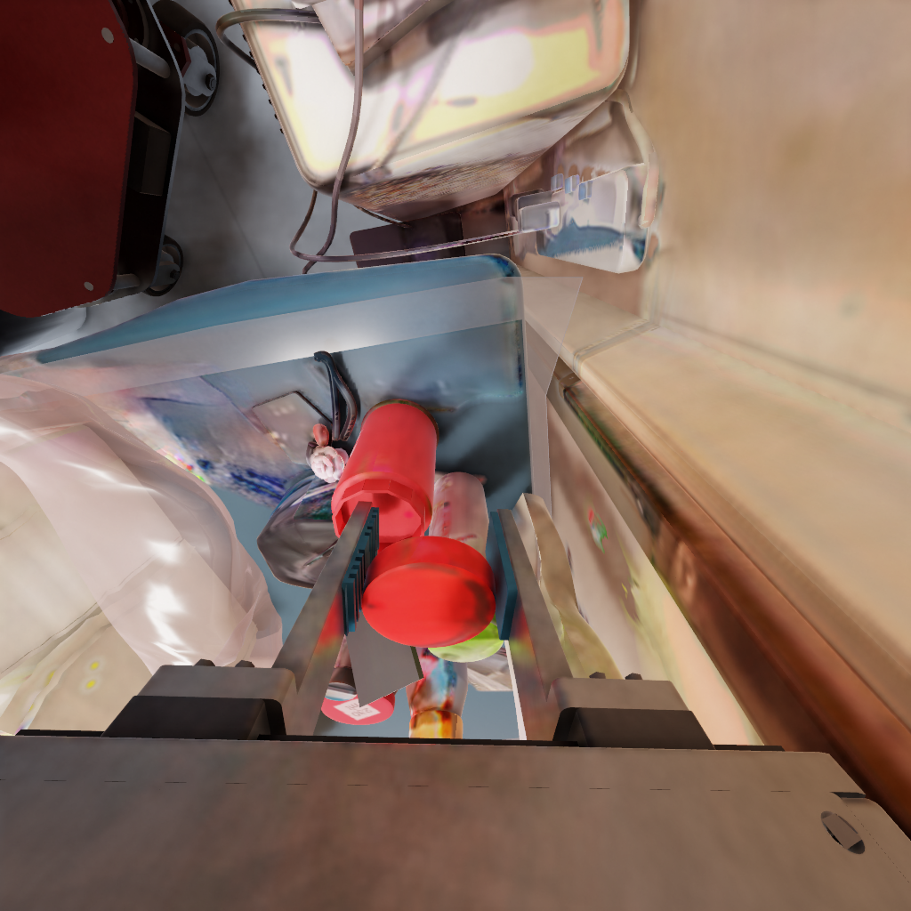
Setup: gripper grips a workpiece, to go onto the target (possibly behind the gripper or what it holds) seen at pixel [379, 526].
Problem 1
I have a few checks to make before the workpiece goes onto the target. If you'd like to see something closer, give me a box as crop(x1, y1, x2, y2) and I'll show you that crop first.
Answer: crop(310, 420, 600, 710)
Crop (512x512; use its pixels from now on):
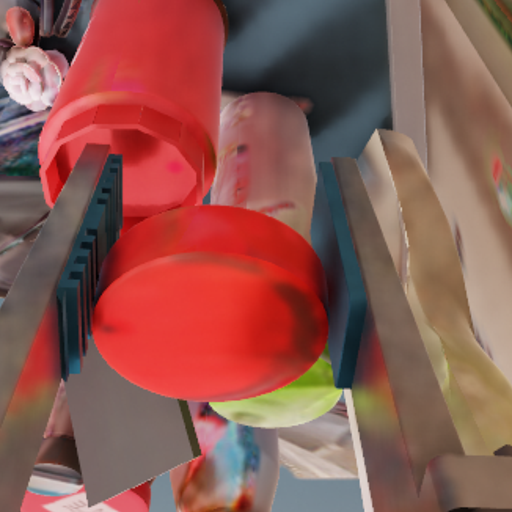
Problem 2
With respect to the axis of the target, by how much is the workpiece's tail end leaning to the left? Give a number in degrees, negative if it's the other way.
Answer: +1
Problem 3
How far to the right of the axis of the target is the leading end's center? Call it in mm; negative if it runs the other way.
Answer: +23.8
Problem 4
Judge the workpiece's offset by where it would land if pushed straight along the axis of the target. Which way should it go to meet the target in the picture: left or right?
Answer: Left
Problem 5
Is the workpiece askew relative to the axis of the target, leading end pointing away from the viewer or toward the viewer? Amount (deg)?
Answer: Away, 1°
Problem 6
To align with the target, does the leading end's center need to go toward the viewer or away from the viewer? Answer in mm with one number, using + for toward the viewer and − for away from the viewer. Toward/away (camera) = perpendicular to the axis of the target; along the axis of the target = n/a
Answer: -5.0
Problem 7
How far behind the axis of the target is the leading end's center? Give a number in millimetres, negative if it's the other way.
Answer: -5.0
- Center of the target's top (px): (122, 187)
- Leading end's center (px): (213, 285)
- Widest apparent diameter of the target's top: 165 px
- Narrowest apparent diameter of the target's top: 118 px
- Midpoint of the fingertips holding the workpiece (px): (219, 192)
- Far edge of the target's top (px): (118, 243)
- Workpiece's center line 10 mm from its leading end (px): (211, 326)
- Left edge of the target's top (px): (39, 177)
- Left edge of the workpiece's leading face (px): (100, 273)
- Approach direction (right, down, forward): [-0.02, -0.53, 0.85]
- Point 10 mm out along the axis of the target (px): (116, 216)
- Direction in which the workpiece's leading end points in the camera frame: [-0.01, -0.51, 0.86]
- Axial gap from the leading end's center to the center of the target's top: 31.0 mm
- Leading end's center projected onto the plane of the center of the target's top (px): (218, 183)
